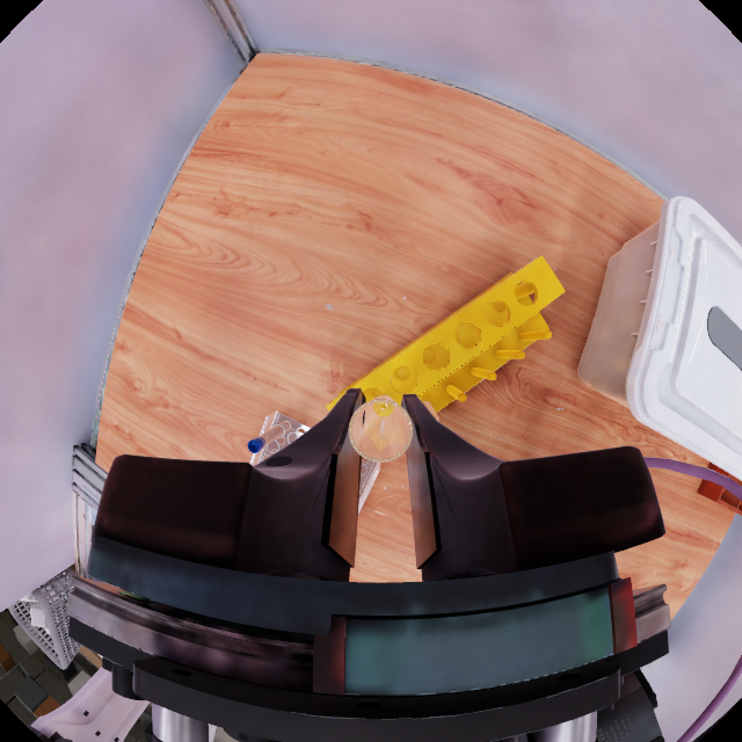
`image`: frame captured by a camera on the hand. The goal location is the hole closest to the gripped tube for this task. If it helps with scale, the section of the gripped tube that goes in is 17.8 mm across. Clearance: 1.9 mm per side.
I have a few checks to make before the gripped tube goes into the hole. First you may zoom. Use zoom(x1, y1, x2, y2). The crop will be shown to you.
zoom(330, 350, 450, 470)
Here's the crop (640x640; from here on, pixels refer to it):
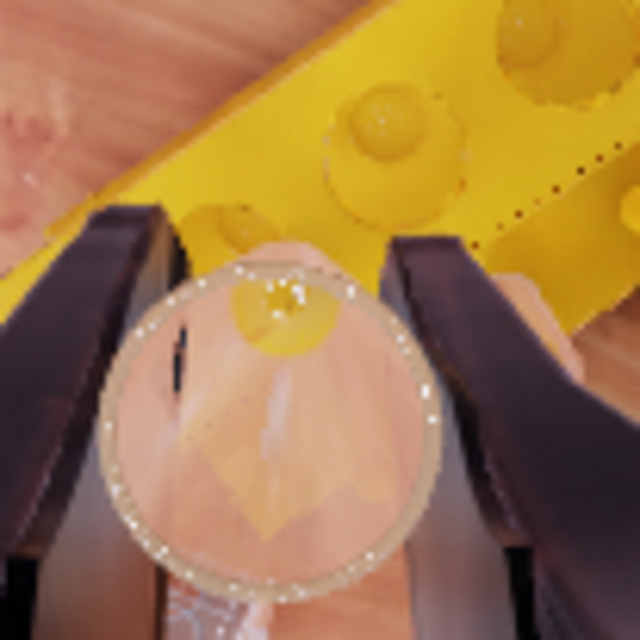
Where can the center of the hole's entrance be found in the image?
[223, 276]
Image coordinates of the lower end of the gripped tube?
[285, 299]
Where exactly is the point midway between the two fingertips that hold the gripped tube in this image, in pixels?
[274, 208]
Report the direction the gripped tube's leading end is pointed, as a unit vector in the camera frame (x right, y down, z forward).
[0.04, 0.06, 1.00]
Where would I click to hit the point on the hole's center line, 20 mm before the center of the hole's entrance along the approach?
[214, 297]
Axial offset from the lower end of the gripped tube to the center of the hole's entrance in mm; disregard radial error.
Unclear from nearly end-on: roughly 0 to 23 mm. A look from the side would help.
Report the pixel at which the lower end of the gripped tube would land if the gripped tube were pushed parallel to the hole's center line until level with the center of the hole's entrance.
[286, 295]
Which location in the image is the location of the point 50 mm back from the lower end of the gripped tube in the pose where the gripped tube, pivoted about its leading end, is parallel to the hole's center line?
[271, 364]
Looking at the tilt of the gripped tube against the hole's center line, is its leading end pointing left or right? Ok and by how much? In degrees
left, 2°
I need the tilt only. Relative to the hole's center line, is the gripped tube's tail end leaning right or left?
right
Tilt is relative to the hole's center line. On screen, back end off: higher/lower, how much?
Higher, 7°
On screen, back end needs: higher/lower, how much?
Lower, 7°
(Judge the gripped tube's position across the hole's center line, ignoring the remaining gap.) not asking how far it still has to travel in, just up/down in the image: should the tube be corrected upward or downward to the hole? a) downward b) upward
b
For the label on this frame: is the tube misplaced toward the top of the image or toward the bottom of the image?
Bottom
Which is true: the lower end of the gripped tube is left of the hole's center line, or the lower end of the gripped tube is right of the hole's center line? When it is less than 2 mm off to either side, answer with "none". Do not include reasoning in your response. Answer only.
right
